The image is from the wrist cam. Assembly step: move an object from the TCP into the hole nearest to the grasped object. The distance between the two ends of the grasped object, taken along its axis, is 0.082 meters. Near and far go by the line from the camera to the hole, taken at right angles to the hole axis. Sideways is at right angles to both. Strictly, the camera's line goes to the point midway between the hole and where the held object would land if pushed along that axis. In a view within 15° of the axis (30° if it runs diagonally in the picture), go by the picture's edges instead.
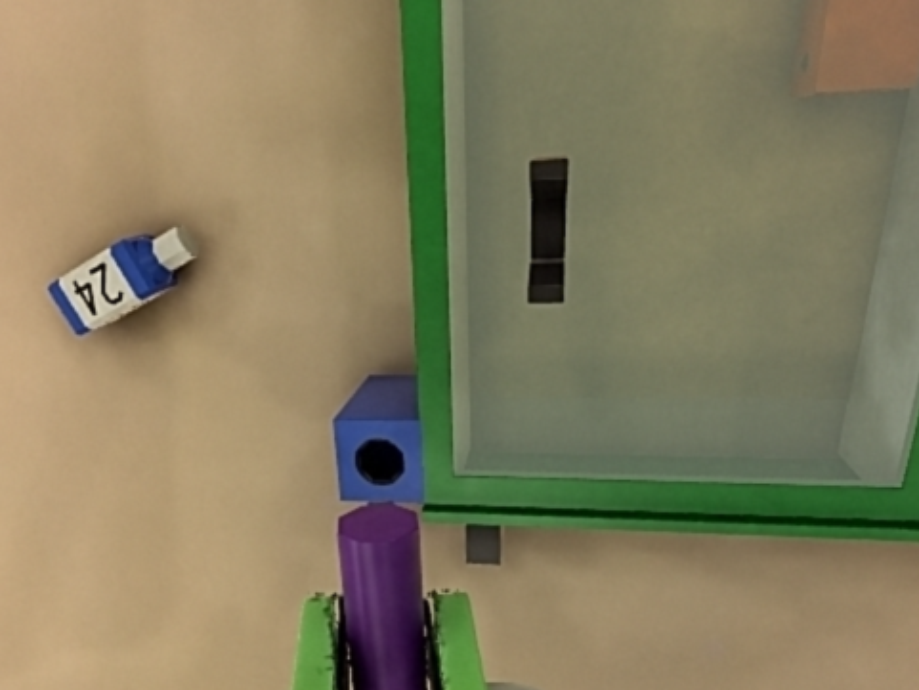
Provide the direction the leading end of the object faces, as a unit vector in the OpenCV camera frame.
[-0.04, -0.40, 0.91]

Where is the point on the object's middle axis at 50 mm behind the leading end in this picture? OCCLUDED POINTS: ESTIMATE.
[385, 605]

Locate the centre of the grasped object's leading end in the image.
[381, 510]

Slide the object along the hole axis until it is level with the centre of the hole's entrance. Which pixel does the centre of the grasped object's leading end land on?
[393, 484]

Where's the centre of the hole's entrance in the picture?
[379, 462]

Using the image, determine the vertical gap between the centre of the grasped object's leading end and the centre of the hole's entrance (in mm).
18 mm

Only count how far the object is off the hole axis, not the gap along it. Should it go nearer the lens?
Yes

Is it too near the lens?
No

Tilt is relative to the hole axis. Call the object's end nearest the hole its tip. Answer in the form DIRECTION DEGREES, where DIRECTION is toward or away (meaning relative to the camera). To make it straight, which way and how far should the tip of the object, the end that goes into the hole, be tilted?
toward 6

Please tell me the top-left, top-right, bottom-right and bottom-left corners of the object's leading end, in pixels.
[368, 500], [392, 498], [393, 519], [370, 521]

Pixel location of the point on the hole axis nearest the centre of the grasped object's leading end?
[366, 486]
